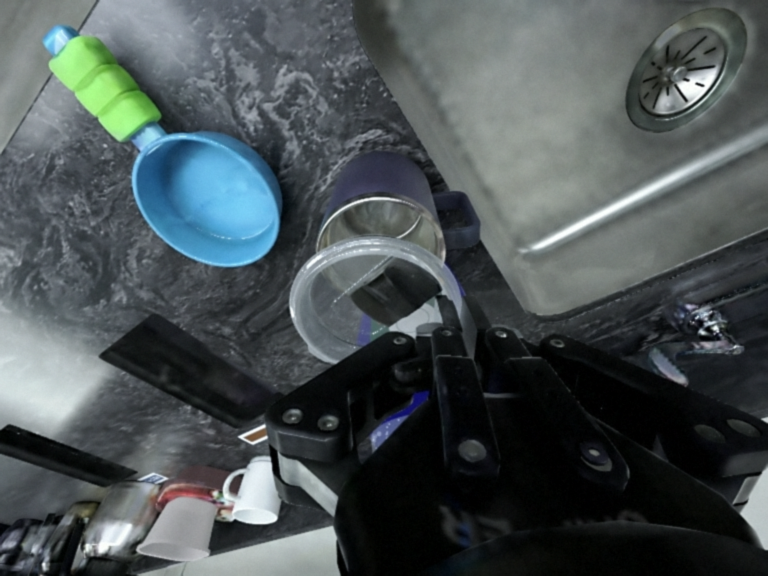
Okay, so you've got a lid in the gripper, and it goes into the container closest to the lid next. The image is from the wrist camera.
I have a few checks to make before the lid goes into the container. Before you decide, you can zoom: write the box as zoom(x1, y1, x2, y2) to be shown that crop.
zoom(230, 100, 500, 370)
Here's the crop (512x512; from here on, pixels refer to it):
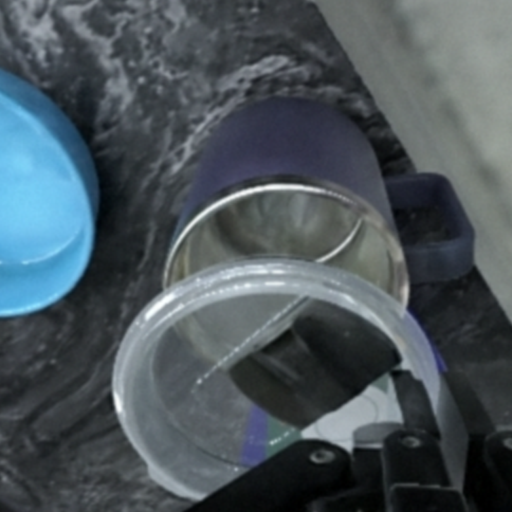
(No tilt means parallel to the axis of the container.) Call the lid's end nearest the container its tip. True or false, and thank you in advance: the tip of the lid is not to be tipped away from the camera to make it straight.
True
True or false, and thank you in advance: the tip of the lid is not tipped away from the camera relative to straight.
False
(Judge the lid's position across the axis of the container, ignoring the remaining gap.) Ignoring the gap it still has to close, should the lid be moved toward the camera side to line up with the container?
No
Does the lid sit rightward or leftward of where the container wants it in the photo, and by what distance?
Leftward, 1.8 mm
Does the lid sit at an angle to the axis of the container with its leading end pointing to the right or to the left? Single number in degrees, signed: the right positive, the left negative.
0
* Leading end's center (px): [277, 372]
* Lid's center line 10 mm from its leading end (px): [276, 394]
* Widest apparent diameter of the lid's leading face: 268 px
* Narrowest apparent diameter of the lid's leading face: 211 px
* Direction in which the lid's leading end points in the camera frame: [0.01, -0.60, 0.80]
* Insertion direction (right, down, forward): [0.01, -0.62, 0.78]
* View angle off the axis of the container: 34°
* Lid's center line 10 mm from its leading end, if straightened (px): [276, 395]
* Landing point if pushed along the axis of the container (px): [281, 279]
